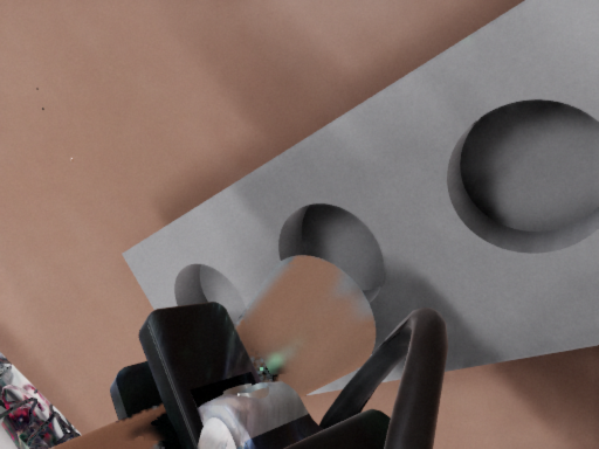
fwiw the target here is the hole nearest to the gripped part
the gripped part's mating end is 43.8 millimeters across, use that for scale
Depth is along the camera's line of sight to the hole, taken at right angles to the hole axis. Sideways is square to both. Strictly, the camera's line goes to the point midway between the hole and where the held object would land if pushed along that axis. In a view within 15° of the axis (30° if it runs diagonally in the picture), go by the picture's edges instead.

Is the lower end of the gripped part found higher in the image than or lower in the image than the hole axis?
lower
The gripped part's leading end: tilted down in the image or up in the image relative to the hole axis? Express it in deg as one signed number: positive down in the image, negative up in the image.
+3
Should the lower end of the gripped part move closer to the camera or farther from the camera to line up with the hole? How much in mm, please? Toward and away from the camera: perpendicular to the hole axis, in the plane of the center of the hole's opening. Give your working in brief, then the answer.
Leading end at [315, 315], hole at [328, 259]
Gap along the axis ≈ 27.7 mm
Pushed straight in, it lands at [349, 280]
Its miss has a component of 1.0 px closer to the camera
Scale that way ≈ 2.07 px/mm
Offset = 1.0 / 2.07 = 0.5 mm
Answer: farther, 0.5 mm
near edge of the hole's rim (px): [364, 223]
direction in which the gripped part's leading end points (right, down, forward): [0.54, -0.29, 0.79]
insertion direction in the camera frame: [0.50, -0.34, 0.80]
